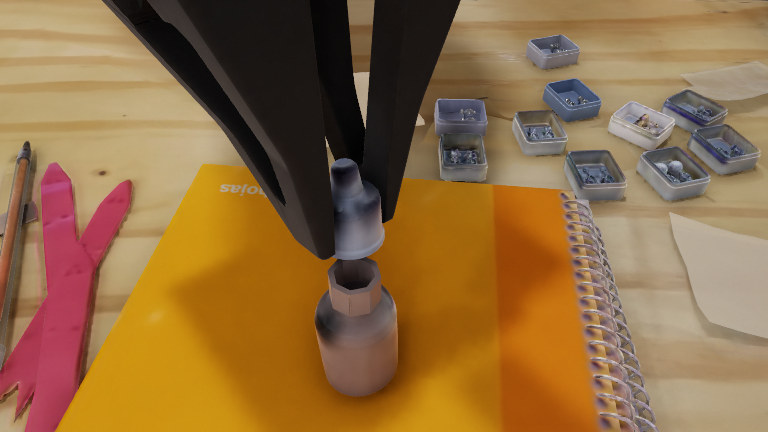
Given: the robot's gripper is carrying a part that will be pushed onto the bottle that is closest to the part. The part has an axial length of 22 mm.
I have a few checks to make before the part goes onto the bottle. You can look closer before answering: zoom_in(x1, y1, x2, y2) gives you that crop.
zoom_in(240, 100, 480, 340)
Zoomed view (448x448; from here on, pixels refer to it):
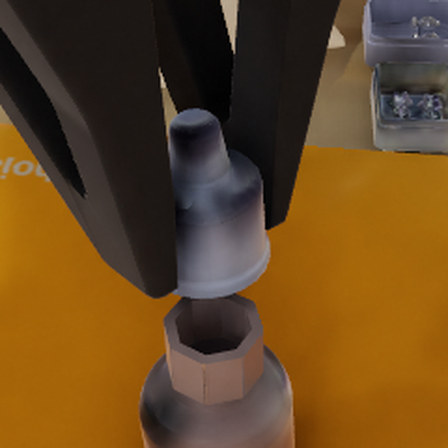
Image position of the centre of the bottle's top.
(213, 324)
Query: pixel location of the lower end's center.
(206, 256)
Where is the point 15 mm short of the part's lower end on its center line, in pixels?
(197, 165)
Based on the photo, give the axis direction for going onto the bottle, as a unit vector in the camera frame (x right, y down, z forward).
[-0.01, 0.72, 0.69]
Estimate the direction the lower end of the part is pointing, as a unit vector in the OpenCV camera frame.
[0.04, 0.77, 0.64]
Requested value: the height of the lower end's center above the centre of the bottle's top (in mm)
1.7
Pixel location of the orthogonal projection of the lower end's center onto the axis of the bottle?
(213, 316)
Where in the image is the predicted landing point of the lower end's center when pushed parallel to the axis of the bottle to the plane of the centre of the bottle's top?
(206, 265)
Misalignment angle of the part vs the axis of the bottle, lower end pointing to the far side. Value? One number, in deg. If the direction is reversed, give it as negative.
-4
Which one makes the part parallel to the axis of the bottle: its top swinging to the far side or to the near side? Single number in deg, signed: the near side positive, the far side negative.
4
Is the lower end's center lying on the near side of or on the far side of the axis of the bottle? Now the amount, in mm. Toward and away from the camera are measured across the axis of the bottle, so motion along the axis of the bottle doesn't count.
10.5 mm to the far side
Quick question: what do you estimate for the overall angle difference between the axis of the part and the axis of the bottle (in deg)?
5
